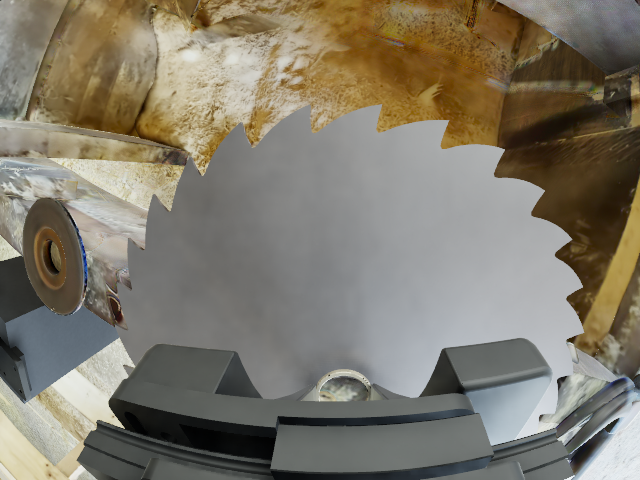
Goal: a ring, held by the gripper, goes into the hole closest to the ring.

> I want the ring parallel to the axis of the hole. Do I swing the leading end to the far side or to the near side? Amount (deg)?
Near side, 5°
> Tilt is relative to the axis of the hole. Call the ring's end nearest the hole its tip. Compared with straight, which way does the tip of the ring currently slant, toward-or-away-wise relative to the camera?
Away from the camera
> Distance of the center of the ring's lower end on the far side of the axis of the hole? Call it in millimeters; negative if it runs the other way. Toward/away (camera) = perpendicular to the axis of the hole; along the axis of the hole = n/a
-8.0
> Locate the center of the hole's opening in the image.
[344, 398]
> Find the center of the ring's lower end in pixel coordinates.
[343, 393]
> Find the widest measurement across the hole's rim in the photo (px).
54 px
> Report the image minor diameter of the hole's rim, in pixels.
40 px
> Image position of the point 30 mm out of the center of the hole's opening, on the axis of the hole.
[341, 435]
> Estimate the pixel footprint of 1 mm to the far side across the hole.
1.3
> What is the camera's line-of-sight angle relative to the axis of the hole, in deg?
39°
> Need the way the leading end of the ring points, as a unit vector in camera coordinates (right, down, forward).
[0.07, -0.07, 0.99]
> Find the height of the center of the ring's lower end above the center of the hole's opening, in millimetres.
4.9 mm
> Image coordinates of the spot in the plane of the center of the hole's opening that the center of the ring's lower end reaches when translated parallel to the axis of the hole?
[343, 387]
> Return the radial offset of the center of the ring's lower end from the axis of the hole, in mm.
8.0 mm
